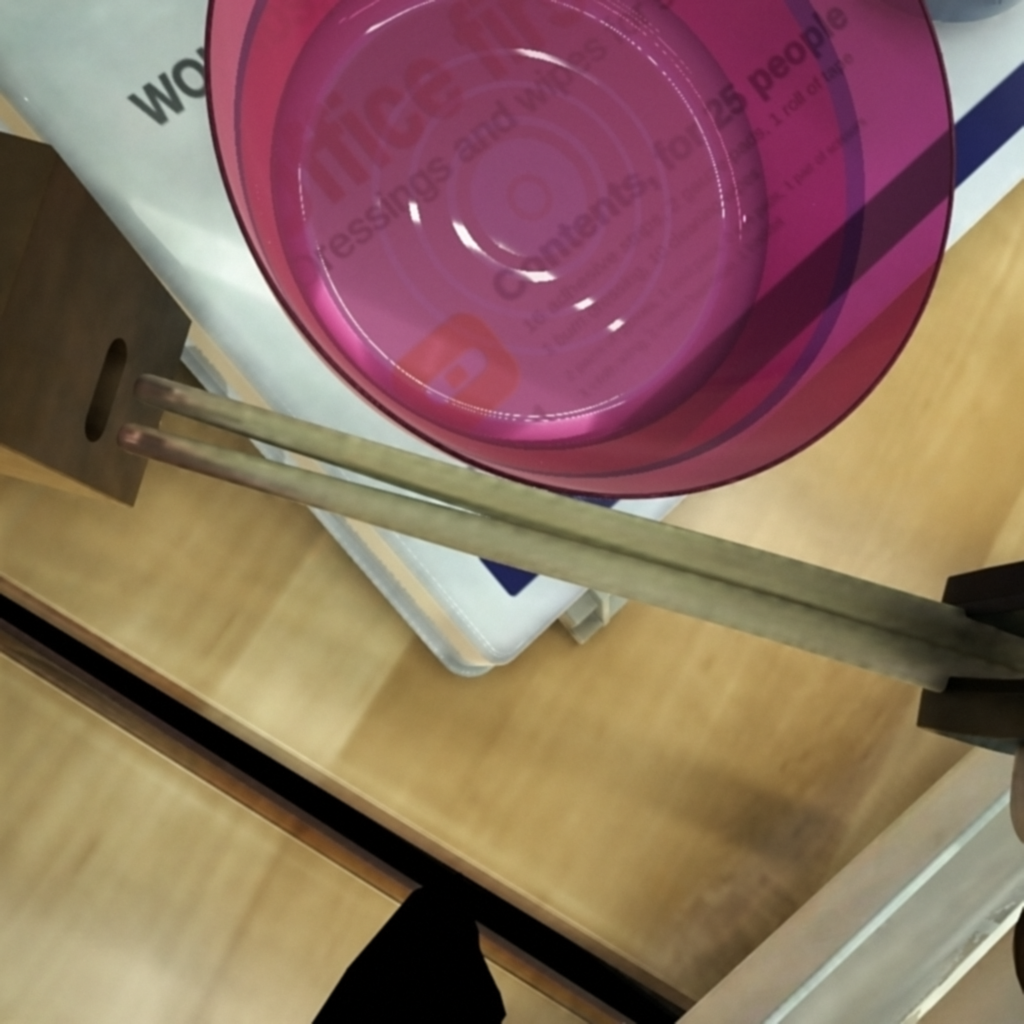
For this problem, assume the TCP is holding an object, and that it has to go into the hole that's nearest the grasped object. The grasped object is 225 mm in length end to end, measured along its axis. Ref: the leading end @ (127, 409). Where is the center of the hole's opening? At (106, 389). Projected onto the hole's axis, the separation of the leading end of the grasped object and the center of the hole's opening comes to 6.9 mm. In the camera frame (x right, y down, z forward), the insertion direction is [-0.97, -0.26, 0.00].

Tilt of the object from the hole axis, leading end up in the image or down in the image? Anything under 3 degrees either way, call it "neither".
neither

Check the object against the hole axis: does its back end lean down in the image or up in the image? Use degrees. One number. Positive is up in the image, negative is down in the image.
-1

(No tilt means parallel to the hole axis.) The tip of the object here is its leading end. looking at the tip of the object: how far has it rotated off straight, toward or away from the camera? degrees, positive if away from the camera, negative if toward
-3°

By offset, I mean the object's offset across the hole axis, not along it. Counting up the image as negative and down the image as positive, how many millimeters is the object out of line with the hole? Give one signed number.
+1.8 mm

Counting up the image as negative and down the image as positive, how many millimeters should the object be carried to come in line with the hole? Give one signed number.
-1.8 mm

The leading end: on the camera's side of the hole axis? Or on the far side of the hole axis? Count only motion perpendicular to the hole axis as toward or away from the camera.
camera's side

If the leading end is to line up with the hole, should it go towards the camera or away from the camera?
away
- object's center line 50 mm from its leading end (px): (492, 518)
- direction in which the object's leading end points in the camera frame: [-0.96, -0.28, -0.05]
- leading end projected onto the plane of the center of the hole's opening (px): (77, 396)
